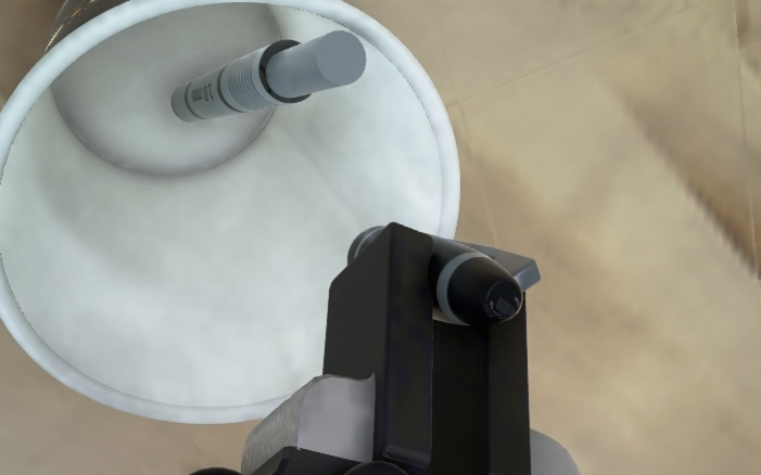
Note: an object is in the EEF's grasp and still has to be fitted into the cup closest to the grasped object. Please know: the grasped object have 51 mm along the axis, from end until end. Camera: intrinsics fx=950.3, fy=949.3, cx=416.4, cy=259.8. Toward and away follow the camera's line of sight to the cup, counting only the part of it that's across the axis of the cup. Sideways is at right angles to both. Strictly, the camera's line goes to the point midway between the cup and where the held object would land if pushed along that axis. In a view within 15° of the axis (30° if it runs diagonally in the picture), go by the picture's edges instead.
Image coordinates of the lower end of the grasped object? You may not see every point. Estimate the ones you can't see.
(379, 260)
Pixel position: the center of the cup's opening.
(237, 227)
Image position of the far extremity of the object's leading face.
(396, 288)
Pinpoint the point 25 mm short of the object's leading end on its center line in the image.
(431, 276)
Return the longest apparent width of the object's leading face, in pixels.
69
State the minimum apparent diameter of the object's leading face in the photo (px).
65
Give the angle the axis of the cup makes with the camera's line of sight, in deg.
27.0
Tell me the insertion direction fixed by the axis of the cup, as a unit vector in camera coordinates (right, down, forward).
[-0.32, -0.45, 0.83]
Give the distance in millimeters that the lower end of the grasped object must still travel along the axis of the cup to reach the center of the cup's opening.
12 mm
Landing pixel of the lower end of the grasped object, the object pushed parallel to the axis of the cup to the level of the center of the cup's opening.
(361, 232)
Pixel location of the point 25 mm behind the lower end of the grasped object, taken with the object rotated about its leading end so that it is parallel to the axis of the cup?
(424, 330)
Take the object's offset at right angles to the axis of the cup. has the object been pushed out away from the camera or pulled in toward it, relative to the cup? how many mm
pushed out away from the camera, 13 mm
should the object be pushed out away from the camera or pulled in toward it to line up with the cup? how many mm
pulled in toward the camera, 13 mm
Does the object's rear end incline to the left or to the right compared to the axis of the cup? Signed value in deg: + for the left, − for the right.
-10.9
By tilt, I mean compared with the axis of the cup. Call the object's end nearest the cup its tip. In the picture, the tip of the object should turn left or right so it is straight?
right
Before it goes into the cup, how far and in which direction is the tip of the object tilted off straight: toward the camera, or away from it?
18.0° away from the camera
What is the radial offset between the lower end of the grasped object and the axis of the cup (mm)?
24
